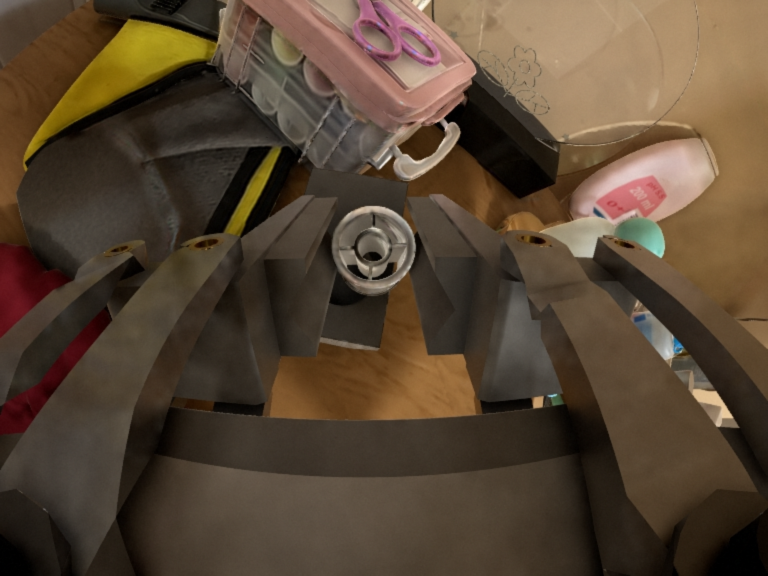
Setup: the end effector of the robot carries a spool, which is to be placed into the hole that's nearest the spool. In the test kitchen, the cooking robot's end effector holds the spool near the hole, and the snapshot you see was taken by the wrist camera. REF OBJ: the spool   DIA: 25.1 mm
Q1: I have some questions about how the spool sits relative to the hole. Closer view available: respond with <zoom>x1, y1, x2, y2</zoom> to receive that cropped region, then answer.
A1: <zoom>280, 190, 480, 390</zoom>
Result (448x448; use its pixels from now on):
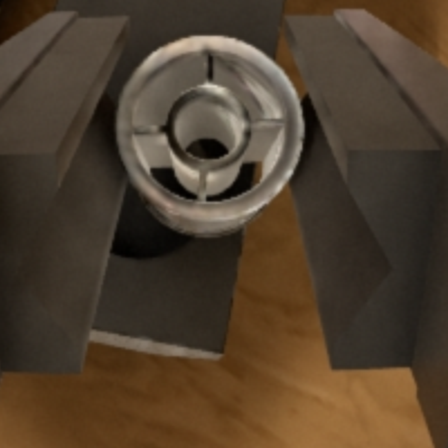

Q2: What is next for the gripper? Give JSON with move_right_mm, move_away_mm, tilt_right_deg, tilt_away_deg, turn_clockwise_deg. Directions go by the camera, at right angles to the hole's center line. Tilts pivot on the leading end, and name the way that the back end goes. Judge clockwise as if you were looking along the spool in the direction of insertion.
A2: {"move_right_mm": -11.6, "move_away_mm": -1.8, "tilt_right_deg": 1, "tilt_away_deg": 8, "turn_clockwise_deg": 0}
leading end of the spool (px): [206, 163]
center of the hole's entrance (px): [141, 186]
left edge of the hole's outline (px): [68, 192]
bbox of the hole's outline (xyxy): [68, 117, 214, 259]
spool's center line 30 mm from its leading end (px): [208, 130]
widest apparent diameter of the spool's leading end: 147 px
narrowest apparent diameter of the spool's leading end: 145 px
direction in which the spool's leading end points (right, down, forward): [-0.04, 0.07, 1.00]
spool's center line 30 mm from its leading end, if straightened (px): [211, 98]
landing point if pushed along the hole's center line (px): [205, 171]
